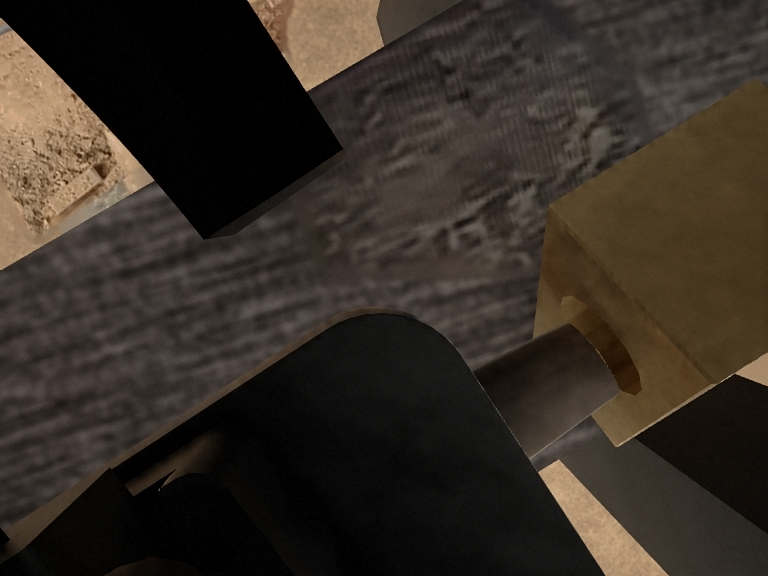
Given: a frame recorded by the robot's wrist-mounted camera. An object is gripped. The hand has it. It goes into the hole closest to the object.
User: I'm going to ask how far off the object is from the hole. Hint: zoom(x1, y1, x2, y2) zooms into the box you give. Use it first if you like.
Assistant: zoom(450, 180, 730, 460)
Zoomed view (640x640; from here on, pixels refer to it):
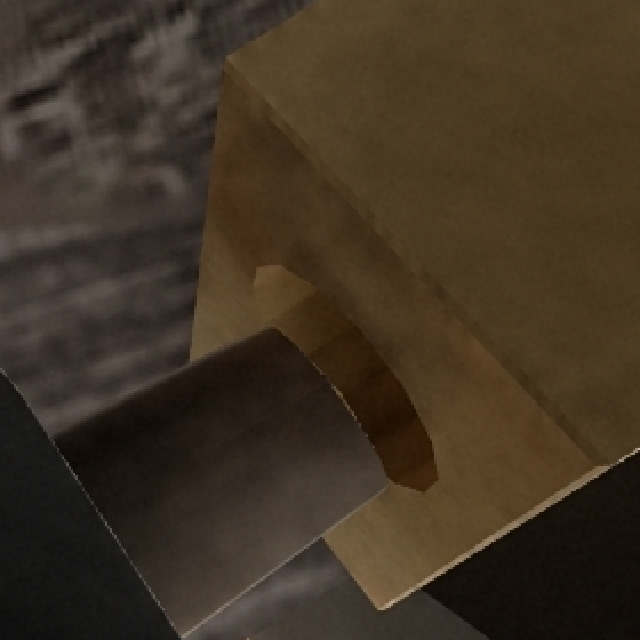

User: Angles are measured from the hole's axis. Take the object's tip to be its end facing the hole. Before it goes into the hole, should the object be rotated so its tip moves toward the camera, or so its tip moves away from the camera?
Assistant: It should be rotated so its tip moves away from the camera.

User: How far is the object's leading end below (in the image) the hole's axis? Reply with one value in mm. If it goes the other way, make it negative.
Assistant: 1.5

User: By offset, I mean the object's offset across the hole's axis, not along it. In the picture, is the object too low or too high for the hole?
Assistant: It's too low in the picture.

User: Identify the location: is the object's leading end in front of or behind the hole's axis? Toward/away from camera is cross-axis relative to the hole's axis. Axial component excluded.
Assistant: In front

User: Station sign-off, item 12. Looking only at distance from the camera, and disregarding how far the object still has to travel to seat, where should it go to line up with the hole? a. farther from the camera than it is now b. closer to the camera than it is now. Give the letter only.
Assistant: a

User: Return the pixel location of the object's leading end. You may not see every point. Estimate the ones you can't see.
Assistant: (341, 394)

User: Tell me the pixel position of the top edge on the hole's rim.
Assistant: (256, 269)

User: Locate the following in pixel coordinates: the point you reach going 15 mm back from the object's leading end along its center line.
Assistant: (202, 479)

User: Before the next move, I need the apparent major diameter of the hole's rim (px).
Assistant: 279

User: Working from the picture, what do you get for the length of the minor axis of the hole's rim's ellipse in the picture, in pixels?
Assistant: 83

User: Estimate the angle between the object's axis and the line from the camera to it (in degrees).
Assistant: 79

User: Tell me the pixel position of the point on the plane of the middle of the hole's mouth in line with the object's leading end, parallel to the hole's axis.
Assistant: (370, 376)

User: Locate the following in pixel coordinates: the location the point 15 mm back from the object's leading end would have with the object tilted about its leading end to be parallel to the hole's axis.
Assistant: (205, 479)
